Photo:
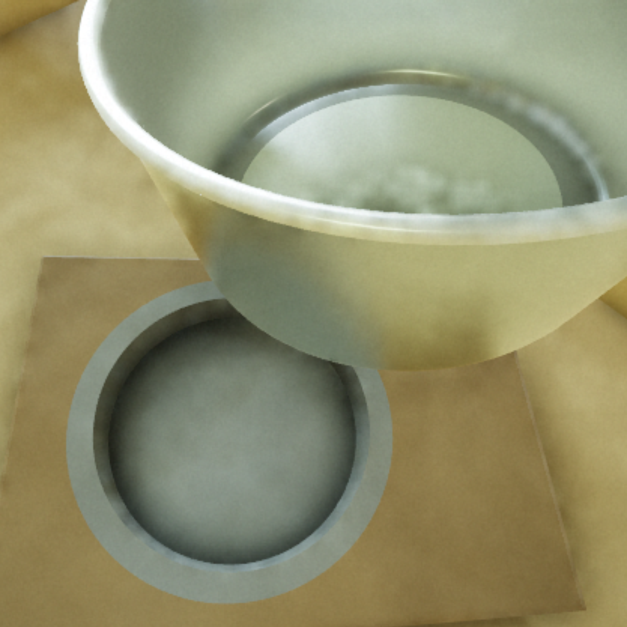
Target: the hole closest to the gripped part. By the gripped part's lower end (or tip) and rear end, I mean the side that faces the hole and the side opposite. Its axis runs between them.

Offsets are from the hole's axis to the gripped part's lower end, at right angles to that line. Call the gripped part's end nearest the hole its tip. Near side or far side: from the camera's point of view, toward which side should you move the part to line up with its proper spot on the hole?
Near side
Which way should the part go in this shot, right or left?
It should go left.
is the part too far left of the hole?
no
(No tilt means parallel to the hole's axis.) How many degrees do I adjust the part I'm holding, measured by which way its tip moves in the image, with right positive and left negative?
-13°
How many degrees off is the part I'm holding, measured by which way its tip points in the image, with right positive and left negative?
13°
